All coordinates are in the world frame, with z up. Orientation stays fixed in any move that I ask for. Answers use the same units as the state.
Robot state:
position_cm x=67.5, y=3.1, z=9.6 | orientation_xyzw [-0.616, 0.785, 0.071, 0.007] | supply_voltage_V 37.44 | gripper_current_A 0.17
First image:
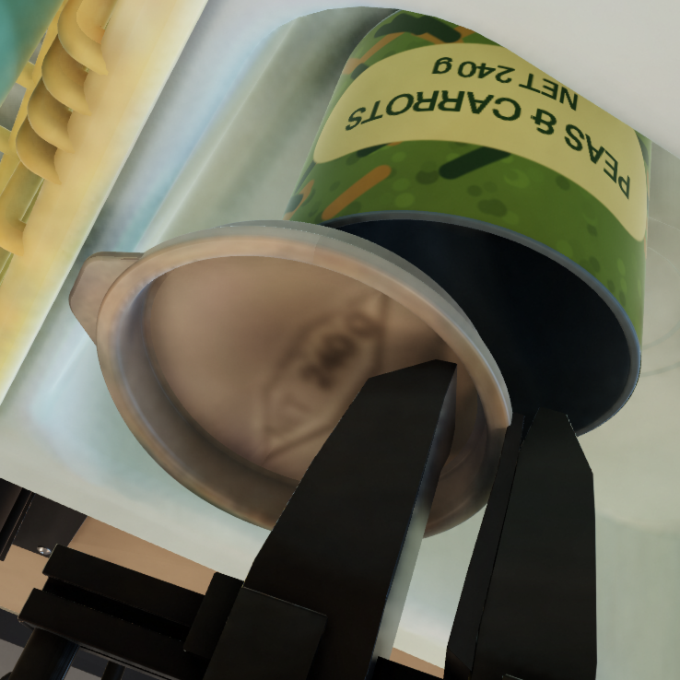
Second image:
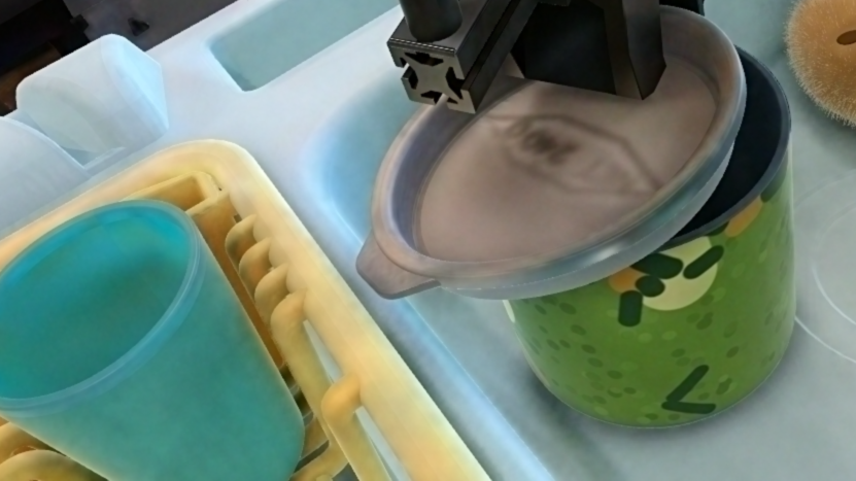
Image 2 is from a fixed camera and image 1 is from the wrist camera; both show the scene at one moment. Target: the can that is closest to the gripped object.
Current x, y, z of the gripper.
x=67.5, y=3.1, z=9.6
